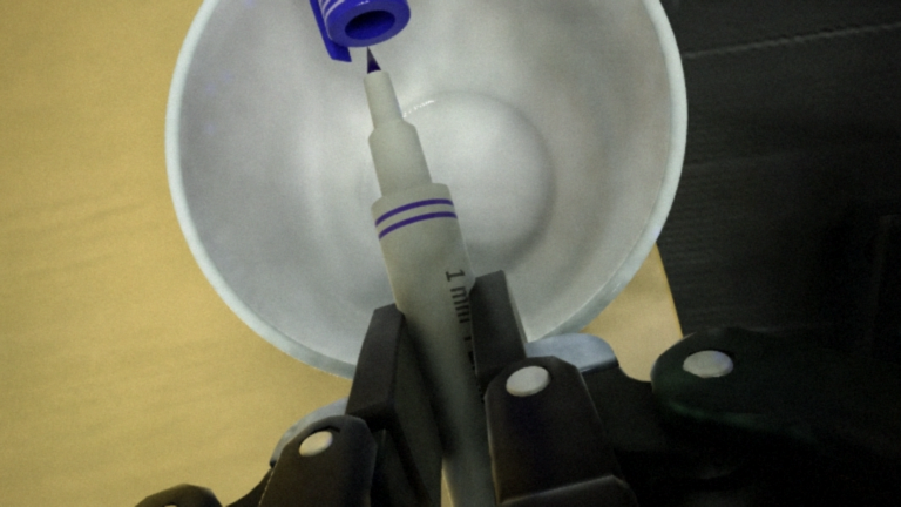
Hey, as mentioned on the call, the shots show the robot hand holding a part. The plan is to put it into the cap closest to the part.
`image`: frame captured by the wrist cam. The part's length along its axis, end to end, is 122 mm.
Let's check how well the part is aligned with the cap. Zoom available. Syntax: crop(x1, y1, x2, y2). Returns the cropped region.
crop(260, 0, 450, 190)
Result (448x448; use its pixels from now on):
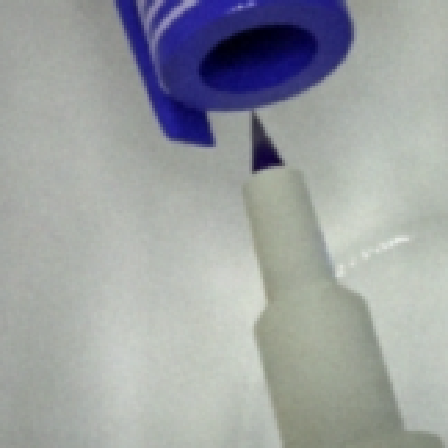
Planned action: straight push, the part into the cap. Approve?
Not yet. Tilt the part's rear end 6° away from the camera, pivoting on its leading end. Move the part 1.9 mm right and 1.9 mm away from the camera. Then guide it straight in.
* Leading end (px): (250, 104)
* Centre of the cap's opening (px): (258, 59)
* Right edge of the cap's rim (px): (317, 42)
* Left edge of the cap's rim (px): (200, 77)
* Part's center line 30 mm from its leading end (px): (338, 415)
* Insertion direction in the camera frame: [-0.29, -0.95, 0.09]
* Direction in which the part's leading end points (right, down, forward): [-0.27, -0.94, 0.20]
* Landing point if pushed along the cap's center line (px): (235, 55)
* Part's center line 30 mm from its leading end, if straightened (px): (348, 423)
